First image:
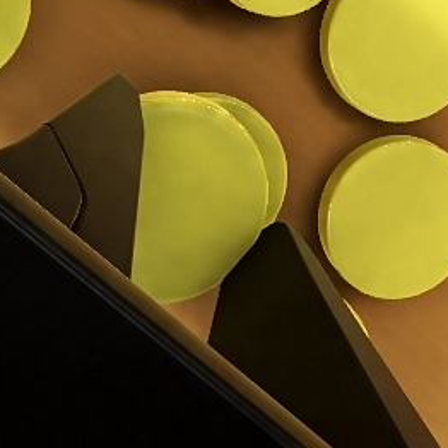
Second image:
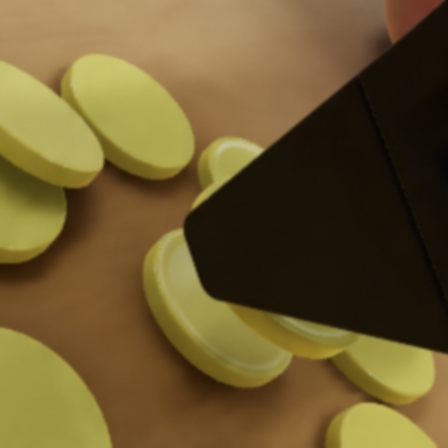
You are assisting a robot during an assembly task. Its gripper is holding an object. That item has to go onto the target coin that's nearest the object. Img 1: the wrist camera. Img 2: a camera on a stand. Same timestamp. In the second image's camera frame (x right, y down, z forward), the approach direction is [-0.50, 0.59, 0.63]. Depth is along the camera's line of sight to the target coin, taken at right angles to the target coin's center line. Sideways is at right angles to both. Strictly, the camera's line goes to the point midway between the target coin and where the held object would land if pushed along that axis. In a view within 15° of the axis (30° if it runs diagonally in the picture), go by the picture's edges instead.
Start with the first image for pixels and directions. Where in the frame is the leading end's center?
(162, 191)

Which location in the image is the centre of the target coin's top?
(206, 182)

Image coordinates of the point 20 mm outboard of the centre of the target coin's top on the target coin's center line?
(241, 238)

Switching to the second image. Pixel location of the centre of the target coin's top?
(226, 298)

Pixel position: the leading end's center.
(269, 269)

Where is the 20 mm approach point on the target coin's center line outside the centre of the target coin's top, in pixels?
(315, 228)

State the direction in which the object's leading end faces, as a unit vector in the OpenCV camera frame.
[-0.49, 0.60, 0.63]

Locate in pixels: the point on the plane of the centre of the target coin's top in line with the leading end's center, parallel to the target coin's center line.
(195, 328)

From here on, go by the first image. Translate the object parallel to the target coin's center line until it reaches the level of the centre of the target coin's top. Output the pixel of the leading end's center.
(143, 151)

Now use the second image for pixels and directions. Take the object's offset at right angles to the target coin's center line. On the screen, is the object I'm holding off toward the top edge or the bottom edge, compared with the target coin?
bottom

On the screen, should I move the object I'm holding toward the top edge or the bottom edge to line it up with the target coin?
top

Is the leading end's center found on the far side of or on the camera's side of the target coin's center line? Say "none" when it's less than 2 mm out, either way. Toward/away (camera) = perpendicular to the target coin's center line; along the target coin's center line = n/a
camera's side

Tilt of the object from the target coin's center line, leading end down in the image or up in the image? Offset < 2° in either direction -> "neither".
neither

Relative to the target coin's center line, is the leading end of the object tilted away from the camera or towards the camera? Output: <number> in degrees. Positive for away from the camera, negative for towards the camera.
0

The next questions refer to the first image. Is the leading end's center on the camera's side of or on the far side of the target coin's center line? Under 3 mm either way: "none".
camera's side
